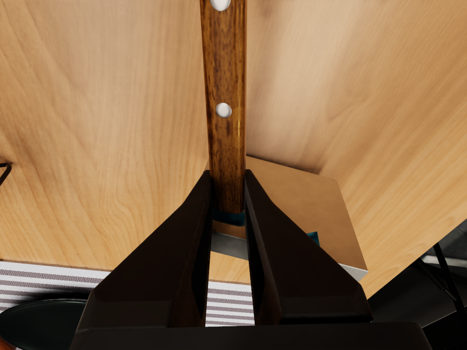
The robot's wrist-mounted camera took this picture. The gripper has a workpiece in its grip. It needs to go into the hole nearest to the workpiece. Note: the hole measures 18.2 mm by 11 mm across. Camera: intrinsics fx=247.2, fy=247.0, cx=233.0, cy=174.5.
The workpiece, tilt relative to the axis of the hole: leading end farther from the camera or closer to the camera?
Farther
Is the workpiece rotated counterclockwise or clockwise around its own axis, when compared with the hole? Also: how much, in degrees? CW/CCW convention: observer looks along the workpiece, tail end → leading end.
3 degrees clockwise
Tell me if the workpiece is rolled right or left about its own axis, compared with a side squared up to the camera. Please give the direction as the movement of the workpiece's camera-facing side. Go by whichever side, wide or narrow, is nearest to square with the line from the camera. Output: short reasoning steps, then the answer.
Across its leading end, its midline runs from (215, 207) to (242, 210)
Square to the camera, that would run from (215, 209) to (242, 208)
So it's rolled about 13° left
So: Left
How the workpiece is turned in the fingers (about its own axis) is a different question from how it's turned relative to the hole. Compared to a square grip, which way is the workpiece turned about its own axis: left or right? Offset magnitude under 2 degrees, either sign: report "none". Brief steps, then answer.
Across its leading end, its midline runs from (215, 207) to (242, 210)
Square in the fingers, that would run from (215, 209) to (242, 208)
So it's rolled about 12° left
So: Left
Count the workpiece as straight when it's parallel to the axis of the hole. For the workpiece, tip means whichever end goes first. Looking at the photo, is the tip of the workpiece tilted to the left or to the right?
To the right.
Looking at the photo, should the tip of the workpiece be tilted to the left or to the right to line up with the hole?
To the left.
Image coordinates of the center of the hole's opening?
(228, 215)
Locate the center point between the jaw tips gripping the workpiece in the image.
(227, 178)
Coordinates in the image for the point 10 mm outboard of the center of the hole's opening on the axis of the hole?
(232, 201)
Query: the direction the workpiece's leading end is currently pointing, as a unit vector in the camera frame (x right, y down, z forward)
[0.01, 0.78, 0.62]
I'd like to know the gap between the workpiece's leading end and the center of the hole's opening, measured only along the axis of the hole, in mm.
2.7
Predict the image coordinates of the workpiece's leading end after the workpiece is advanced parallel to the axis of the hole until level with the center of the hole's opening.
(227, 212)
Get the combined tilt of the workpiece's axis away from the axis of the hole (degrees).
13
